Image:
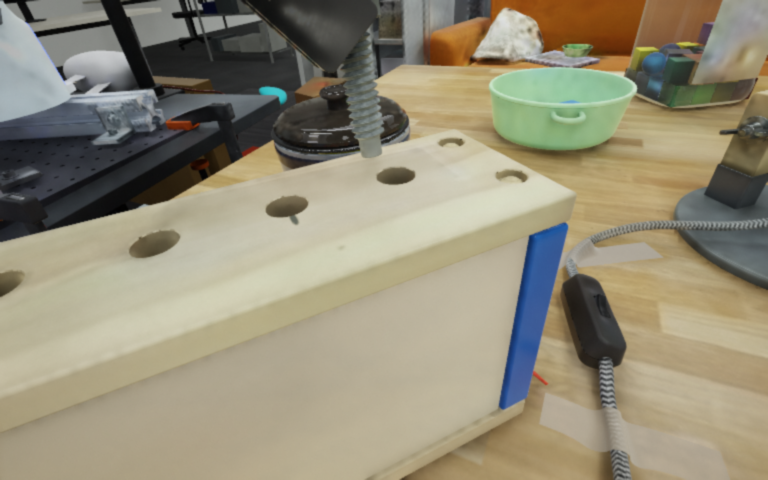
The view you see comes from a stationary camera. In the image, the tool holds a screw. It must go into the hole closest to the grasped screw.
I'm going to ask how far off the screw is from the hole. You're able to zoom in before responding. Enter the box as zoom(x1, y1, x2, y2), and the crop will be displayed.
zoom(260, 10, 460, 210)
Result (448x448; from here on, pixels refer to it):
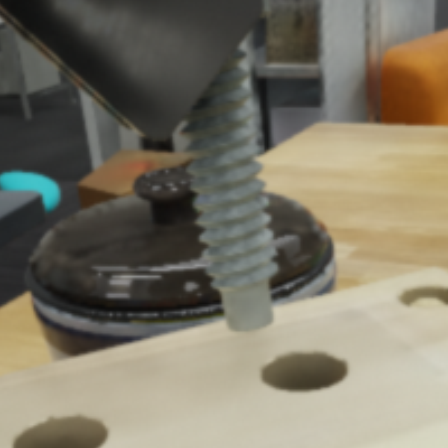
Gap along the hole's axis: 8.2 mm

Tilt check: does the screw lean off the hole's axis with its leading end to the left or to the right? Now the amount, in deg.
Right, 4 deg

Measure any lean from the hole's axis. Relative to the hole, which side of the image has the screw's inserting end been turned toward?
Right
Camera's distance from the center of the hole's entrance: 14.4 cm
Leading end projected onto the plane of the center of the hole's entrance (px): [255, 372]
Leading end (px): [251, 325]
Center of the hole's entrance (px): [303, 370]

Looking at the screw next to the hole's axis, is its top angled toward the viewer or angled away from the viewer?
Away

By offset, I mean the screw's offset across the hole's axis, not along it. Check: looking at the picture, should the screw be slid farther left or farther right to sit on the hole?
Farther right
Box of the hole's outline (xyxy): [260, 351, 347, 390]
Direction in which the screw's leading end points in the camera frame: [0.15, 0.87, 0.47]
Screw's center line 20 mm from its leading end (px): [228, 192]
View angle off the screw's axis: 74 deg
